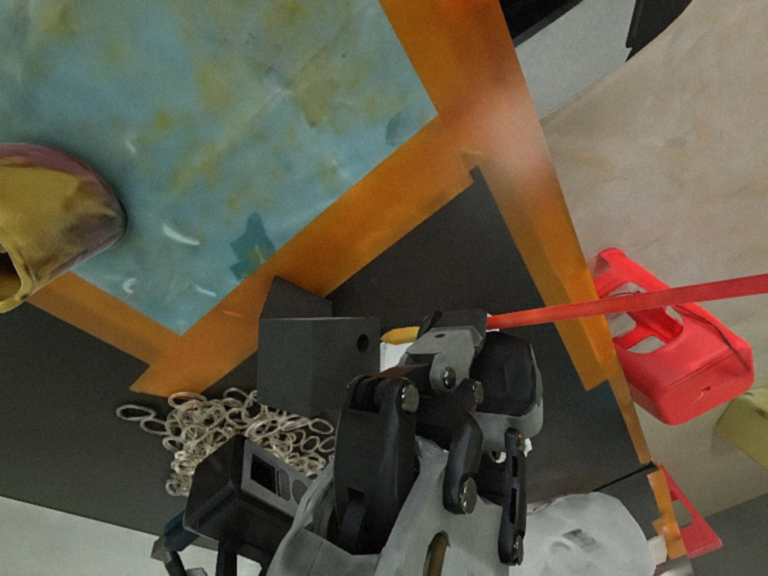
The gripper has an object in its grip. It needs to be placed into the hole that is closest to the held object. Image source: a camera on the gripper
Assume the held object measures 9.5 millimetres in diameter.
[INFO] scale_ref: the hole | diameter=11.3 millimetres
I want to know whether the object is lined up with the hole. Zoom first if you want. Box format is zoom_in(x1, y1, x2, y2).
zoom_in(330, 280, 430, 380)
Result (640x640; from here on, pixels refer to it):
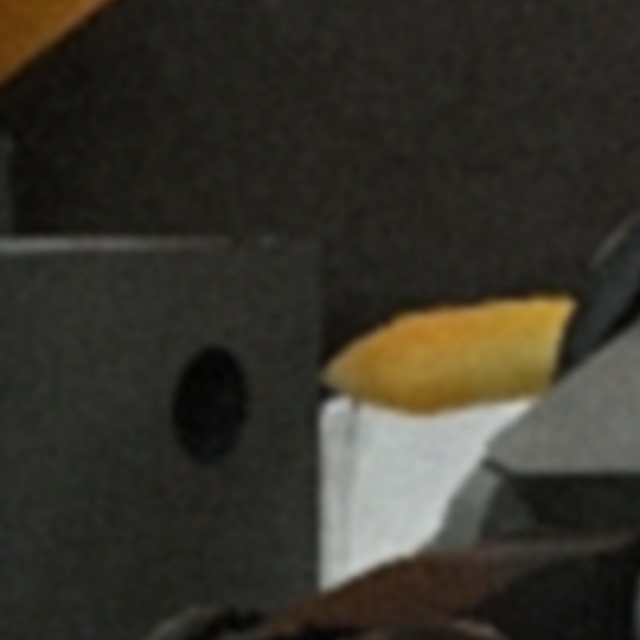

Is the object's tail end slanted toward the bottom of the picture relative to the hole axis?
No

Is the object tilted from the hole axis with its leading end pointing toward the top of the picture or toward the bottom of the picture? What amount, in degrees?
Down, 9 degrees

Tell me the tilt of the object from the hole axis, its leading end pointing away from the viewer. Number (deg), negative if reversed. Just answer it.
3

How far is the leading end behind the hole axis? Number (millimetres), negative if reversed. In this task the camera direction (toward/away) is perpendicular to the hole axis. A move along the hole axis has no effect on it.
9

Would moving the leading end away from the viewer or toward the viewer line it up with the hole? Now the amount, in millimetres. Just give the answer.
Toward, 9 mm

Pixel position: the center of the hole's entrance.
[211, 406]

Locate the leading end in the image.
[321, 378]

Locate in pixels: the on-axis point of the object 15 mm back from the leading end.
[448, 360]

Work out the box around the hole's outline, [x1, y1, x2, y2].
[173, 346, 248, 467]

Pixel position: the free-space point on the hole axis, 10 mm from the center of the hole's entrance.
[296, 412]

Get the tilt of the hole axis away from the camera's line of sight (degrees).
51 degrees

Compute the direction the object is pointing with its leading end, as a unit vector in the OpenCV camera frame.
[-0.79, 0.21, 0.57]

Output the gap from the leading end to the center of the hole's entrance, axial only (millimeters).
6 mm

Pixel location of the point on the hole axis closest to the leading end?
[261, 410]

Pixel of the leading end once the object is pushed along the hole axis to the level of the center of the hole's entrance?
[273, 375]
